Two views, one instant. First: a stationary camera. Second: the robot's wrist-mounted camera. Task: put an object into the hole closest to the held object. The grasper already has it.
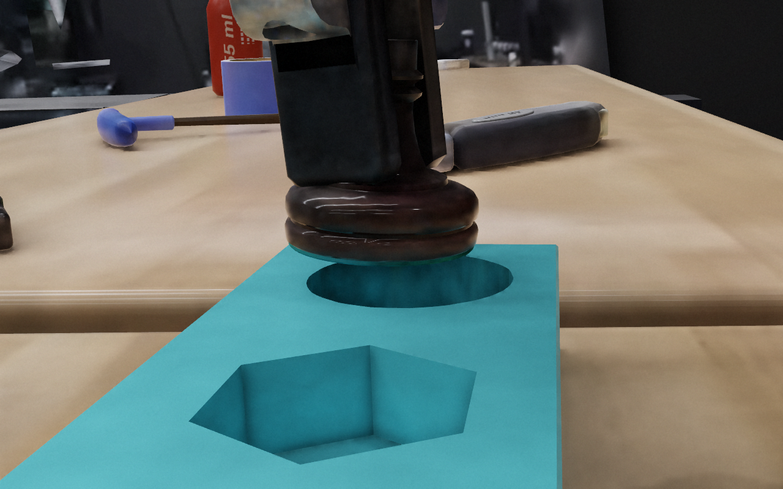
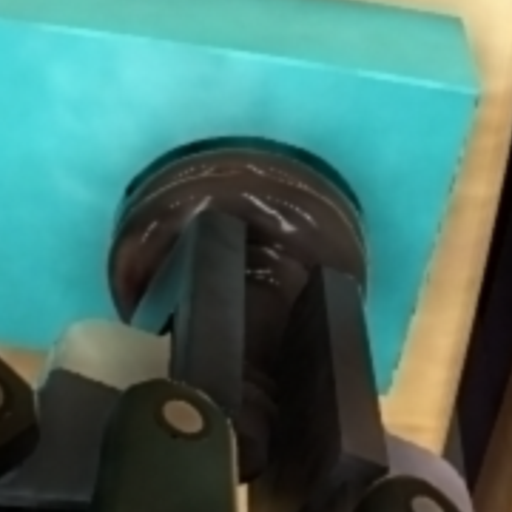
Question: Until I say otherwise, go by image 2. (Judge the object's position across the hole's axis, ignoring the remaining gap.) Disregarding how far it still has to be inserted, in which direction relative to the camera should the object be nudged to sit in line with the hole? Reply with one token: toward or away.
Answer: away

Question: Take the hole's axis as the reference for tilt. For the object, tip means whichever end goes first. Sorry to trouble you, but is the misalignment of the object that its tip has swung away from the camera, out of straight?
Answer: No

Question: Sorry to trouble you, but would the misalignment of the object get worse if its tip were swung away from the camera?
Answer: No
